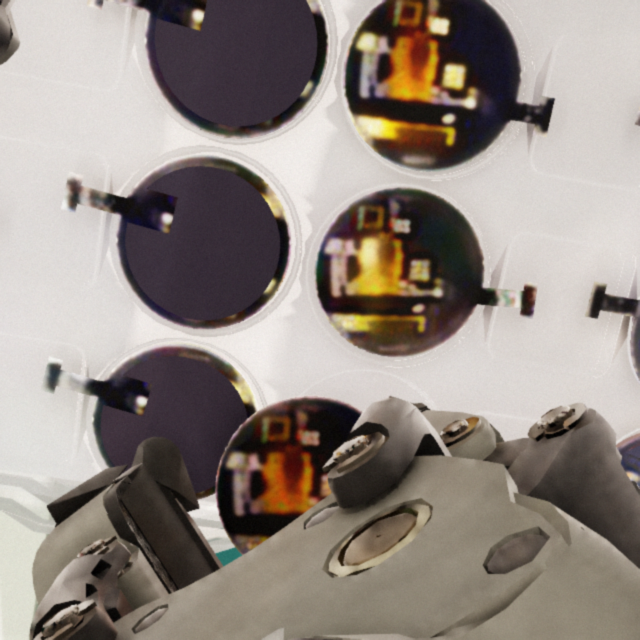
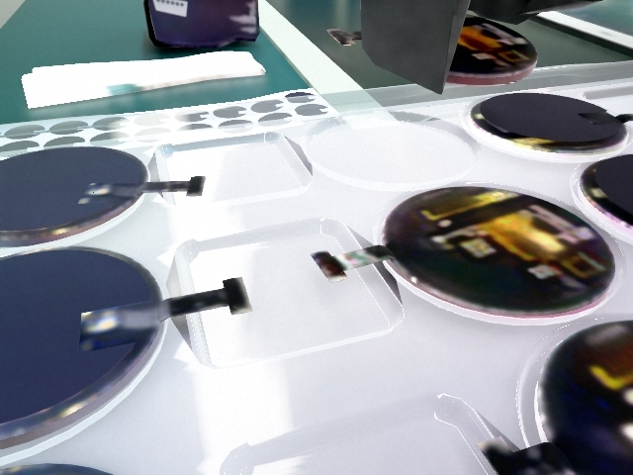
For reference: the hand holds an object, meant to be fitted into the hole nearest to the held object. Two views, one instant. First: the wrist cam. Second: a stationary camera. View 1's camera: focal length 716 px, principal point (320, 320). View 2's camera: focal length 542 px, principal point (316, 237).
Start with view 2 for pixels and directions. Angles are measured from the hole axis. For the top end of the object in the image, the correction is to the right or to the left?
left
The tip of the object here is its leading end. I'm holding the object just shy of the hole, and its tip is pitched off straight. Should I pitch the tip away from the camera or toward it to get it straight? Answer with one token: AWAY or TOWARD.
TOWARD
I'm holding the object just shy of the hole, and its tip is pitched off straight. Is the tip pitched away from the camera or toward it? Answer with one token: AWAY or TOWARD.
AWAY
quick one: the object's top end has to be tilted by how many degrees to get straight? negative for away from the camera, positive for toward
-6°
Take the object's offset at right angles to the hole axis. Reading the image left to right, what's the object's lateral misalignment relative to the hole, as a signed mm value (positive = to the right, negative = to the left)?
+13 mm
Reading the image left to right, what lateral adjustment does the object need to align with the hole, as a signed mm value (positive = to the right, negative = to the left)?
-13 mm
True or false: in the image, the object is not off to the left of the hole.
True
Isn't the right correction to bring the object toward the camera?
Yes
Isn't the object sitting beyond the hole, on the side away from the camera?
Yes
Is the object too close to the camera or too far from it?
Too far
